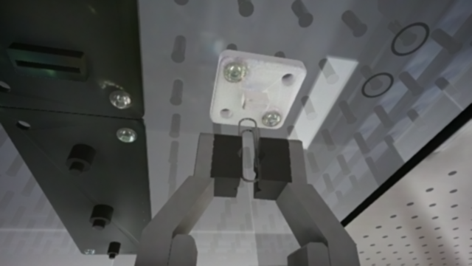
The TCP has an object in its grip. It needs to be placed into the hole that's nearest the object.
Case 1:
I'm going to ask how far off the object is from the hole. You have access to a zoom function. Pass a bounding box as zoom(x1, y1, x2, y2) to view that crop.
zoom(170, 70, 300, 200)
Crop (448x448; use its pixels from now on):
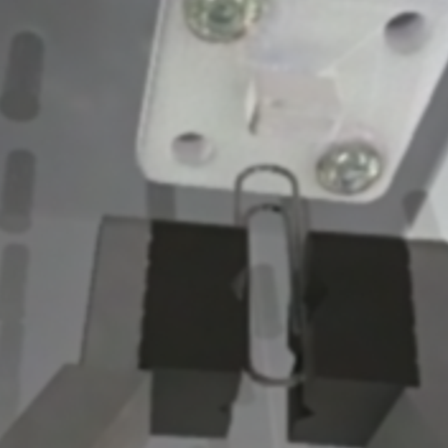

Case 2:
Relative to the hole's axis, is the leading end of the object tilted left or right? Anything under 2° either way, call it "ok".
Right

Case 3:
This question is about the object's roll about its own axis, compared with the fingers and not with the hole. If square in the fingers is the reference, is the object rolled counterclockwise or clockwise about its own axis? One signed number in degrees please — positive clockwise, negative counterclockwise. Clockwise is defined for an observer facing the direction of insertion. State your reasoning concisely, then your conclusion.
Across its leading end, its midline runs from (242, 165) to (289, 165)
Square in the fingers, that would run from (242, 163) to (289, 167)
So it's rolled about 6° counterclockwise
=> -6

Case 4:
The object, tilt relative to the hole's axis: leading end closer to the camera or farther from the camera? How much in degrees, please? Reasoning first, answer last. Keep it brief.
If it were straight, the object would be seen about 44° from end-on
It's seen about 36° from end-on
Its rear end leans 44 - 36 = 8° closer to the camera, so its leading end points farther from the camera
=> Farther, 8°

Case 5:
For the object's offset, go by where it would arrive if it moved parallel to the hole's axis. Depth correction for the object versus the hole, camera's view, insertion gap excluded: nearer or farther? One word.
farther

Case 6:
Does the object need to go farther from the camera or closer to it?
Farther from the camera, by 5.0 mm.

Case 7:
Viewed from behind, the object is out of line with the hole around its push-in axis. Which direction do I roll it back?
Clockwise

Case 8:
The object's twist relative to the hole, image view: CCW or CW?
CCW

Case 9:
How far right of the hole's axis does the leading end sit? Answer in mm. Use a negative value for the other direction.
-4.8

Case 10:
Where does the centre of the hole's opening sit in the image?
(296, 121)

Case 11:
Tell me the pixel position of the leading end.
(266, 165)

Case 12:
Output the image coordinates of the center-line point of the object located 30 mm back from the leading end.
(271, 350)

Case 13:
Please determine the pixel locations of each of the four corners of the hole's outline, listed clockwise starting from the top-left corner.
(264, 111), (333, 119), (328, 131), (260, 124)

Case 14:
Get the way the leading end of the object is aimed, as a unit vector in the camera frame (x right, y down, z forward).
[0.02, -0.64, 0.77]

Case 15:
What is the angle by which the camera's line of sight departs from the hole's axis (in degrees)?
41°

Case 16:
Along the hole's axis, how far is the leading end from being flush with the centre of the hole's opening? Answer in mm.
12.7 mm

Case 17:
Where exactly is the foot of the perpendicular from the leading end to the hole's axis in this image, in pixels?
(309, 187)

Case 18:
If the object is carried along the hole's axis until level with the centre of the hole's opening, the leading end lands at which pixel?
(256, 99)
